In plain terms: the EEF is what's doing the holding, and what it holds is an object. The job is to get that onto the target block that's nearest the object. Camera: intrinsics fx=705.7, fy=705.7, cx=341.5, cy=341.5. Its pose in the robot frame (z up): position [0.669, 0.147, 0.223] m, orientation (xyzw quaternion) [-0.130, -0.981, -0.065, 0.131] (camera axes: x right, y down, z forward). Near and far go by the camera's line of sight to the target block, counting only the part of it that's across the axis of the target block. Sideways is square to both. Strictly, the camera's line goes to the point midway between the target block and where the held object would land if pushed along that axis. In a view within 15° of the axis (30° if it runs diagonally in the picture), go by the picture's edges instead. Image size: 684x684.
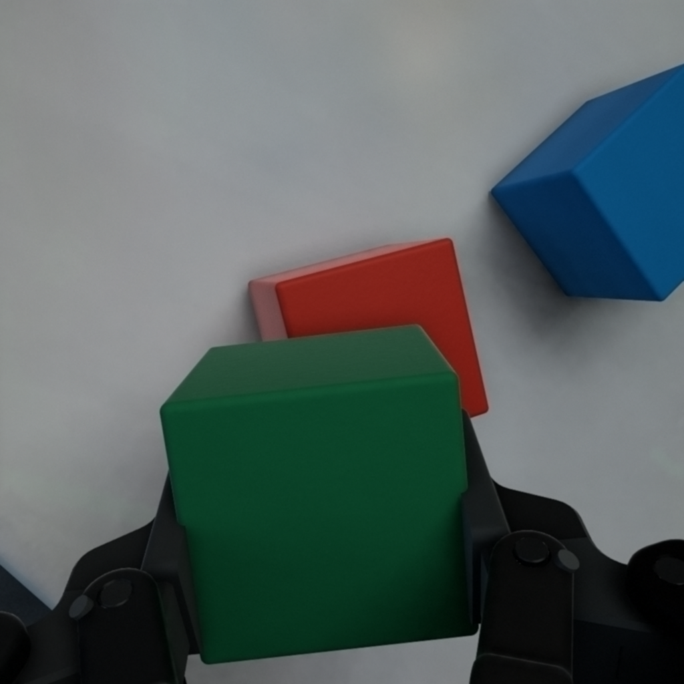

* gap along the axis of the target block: 11.9 mm
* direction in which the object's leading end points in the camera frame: [-0.02, -0.19, 0.98]
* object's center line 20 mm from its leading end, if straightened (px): (349, 454)
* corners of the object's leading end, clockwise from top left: (207, 346), (421, 322), (438, 516), (236, 538)

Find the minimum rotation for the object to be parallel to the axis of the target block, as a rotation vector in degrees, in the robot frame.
[2, -16, 0]
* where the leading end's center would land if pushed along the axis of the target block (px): (314, 423)

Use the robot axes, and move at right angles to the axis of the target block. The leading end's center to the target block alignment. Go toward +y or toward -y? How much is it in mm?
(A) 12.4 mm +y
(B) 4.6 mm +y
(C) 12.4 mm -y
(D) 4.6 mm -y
C
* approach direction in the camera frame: [-0.27, -0.09, 0.96]
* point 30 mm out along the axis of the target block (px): (435, 366)
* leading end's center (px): (326, 433)

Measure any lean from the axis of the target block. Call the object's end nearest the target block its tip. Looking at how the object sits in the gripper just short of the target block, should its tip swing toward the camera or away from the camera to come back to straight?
Its tip should swing 10° toward the camera.

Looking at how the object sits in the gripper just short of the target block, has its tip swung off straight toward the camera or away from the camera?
Its tip has swung 10° away from the camera.
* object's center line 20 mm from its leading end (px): (325, 463)
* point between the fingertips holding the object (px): (325, 451)

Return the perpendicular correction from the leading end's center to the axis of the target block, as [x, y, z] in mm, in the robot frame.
[-24.0, -12.4, 0.0]

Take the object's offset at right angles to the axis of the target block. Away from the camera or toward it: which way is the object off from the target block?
toward

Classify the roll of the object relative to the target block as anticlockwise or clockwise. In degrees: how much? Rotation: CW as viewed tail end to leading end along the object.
clockwise, 7 degrees

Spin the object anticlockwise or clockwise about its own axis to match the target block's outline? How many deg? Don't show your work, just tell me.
anticlockwise, 7 degrees

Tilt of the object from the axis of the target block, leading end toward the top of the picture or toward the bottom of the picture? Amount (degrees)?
up, 12 degrees

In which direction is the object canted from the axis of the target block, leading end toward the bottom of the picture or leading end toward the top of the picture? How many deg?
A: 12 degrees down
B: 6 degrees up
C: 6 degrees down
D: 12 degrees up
D
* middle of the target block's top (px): (389, 351)
